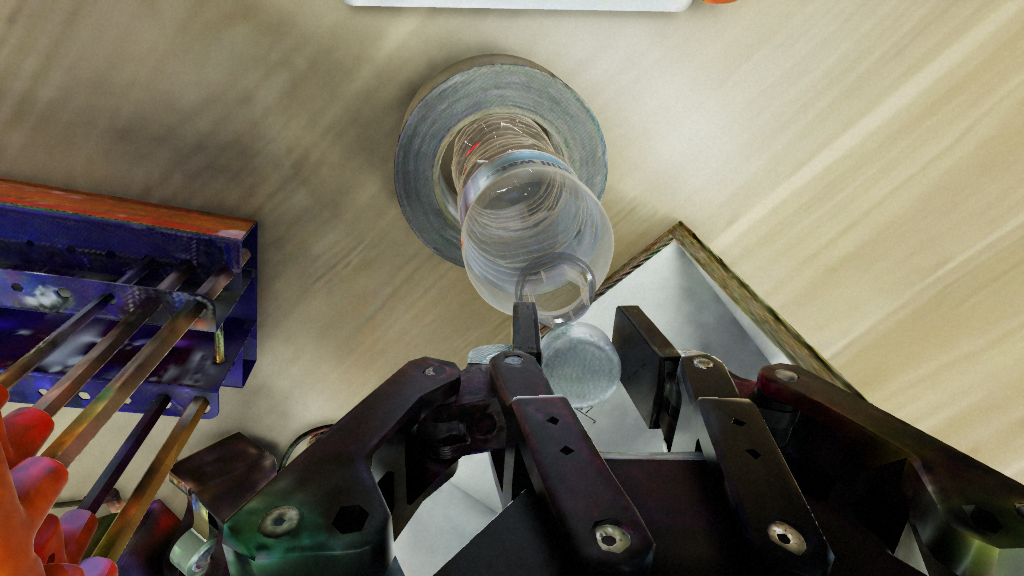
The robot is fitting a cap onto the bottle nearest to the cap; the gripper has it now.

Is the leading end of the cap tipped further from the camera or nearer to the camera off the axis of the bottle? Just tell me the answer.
Further
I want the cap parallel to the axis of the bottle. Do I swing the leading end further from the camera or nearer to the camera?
Nearer
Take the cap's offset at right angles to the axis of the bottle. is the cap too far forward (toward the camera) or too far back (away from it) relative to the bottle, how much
too far back, 10.1 mm
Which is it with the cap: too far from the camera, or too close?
Too far from the camera, 10.1 mm.
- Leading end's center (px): x=574, y=358
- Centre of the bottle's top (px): x=560, y=302
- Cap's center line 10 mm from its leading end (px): x=580, y=375
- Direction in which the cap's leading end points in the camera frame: [-0.07, -0.39, 0.92]
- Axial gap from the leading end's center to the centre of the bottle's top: 18.1 mm
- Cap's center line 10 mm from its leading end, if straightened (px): x=581, y=377
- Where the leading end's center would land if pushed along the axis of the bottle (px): x=563, y=327
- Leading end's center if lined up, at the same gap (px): x=571, y=332
